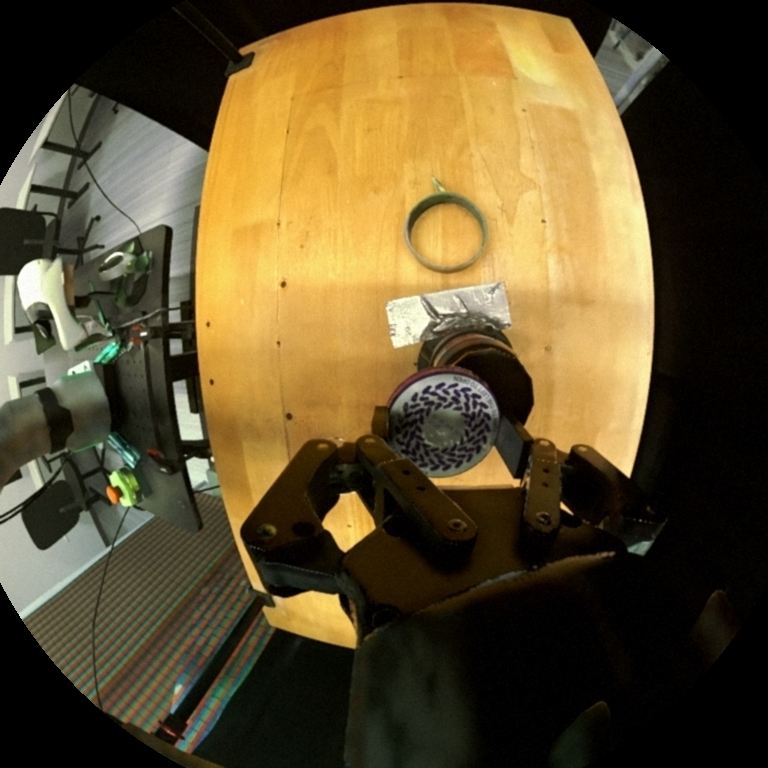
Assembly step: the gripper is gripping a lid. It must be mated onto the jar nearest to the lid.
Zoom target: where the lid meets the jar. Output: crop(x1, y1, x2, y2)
crop(300, 260, 570, 530)
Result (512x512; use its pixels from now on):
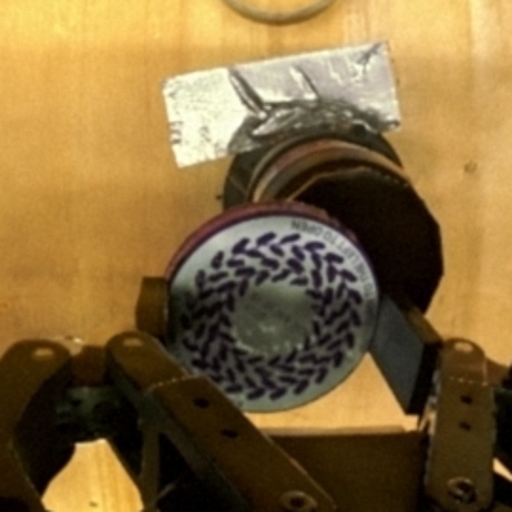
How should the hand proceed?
Tilt the lid's rear end 8° left and 9° closer to the camera, pivoting on its leading end. Move the lid 29.6 mm right and 2.3 mm closer to the camera. Then guide it straight on.
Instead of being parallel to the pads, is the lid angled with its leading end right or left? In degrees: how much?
0°
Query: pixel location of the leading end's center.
(268, 308)
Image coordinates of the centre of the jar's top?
(355, 264)
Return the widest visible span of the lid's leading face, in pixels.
220 px
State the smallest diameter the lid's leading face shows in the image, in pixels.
196 px
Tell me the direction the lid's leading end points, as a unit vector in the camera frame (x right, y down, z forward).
[0.02, -0.30, 0.95]
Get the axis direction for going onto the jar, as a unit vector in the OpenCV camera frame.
[0.19, -0.19, 0.96]
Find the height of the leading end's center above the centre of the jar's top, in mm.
13.8 mm
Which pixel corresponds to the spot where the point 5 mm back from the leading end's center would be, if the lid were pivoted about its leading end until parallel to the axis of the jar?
(268, 313)
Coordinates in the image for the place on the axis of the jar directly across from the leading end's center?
(362, 275)
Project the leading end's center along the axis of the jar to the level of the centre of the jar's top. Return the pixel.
(268, 294)
